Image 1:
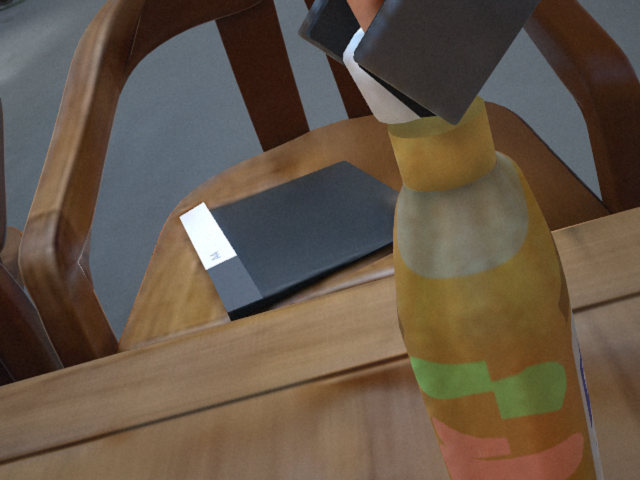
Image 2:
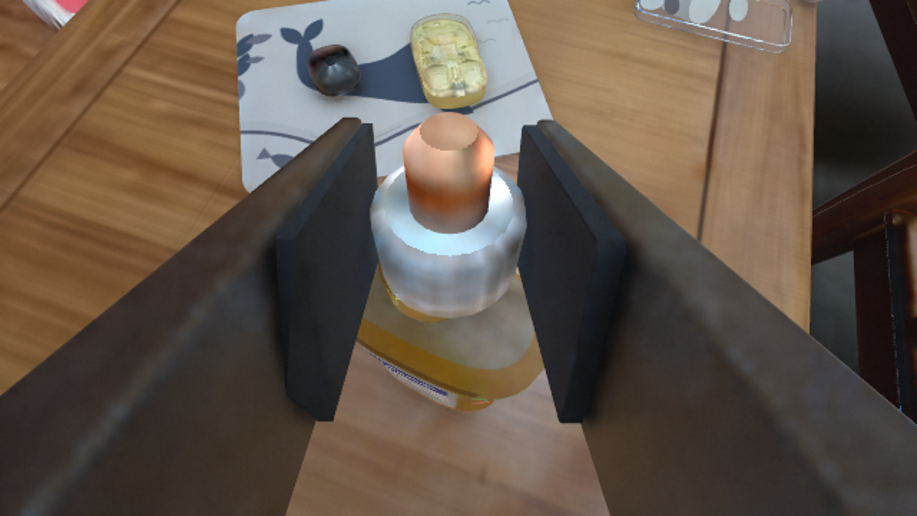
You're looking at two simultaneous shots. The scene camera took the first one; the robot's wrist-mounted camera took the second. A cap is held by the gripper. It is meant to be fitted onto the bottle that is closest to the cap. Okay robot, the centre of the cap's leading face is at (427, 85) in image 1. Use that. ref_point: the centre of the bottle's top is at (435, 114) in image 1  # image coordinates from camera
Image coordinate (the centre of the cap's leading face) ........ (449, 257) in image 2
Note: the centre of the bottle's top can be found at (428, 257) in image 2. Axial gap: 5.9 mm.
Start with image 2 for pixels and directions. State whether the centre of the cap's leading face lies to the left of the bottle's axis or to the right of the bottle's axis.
right
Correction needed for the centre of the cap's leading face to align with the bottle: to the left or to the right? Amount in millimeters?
5 mm left
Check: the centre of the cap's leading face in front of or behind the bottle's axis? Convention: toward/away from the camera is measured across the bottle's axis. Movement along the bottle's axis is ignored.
in front
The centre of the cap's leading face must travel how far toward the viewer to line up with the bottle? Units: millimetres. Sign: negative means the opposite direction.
-3
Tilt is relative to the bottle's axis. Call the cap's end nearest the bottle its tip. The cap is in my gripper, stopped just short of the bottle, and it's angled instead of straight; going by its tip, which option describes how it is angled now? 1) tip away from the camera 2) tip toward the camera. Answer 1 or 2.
2
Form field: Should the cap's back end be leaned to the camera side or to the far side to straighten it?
The back end should be leaned 12° to the camera side.
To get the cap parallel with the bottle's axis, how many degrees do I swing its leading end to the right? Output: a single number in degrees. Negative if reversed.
1
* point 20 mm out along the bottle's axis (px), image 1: (415, 39)
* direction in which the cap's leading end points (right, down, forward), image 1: [0.49, 0.72, 0.50]
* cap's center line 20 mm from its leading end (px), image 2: (449, 198)
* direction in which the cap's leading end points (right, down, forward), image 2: [-0.02, 0.56, 0.83]
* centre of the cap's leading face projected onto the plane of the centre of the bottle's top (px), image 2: (449, 266)
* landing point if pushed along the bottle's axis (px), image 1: (433, 106)
